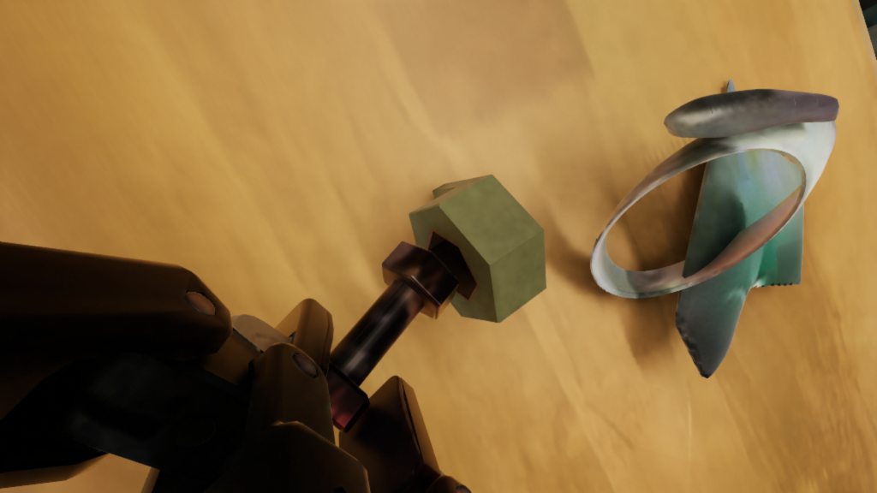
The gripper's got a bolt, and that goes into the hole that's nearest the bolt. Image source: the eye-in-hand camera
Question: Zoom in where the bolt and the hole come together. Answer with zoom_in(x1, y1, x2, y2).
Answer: zoom_in(200, 140, 530, 470)
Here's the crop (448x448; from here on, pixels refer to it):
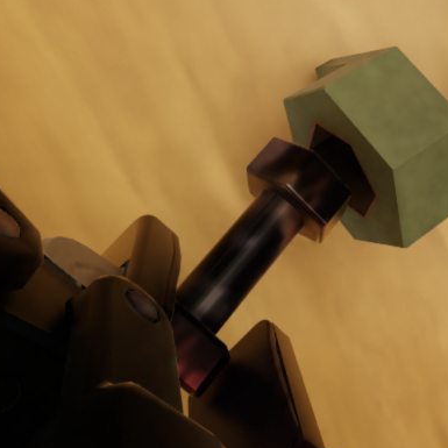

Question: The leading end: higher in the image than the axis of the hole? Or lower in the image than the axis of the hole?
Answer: higher

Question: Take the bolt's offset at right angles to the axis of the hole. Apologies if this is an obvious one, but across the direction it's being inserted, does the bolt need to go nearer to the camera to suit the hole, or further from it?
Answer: further

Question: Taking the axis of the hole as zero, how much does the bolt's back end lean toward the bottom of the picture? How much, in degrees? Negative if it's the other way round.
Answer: +17

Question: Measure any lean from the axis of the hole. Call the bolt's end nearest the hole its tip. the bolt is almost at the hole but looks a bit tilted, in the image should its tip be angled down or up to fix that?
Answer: its tip should be angled down.

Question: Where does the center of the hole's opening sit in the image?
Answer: [340, 171]

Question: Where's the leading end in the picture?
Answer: [313, 171]

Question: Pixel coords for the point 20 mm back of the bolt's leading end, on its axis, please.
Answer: [252, 244]

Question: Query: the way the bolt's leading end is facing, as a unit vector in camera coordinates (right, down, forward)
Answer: [0.60, -0.70, 0.40]

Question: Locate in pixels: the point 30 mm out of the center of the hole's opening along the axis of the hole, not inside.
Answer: [225, 244]

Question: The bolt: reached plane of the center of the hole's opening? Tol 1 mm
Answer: no

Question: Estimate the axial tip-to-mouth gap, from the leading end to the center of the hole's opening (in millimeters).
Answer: 7

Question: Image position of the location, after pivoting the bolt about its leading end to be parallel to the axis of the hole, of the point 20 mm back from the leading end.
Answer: [233, 221]

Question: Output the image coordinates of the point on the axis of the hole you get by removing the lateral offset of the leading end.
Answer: [315, 187]

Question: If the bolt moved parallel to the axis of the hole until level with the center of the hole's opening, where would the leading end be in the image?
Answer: [339, 155]
